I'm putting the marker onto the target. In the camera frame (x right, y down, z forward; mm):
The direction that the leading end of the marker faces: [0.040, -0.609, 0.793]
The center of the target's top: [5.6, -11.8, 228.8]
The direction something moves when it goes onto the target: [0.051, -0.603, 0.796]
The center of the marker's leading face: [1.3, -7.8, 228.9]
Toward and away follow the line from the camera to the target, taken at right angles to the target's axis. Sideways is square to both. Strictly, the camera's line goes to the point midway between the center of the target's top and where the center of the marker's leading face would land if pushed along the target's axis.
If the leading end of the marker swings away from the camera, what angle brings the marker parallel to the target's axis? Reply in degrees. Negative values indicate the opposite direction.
0

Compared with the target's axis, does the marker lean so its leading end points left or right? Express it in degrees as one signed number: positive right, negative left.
-1

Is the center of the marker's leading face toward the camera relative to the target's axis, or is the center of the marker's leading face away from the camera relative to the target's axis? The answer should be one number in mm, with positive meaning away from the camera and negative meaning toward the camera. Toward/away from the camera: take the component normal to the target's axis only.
+3.3

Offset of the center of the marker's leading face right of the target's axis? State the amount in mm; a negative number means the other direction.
-4.0
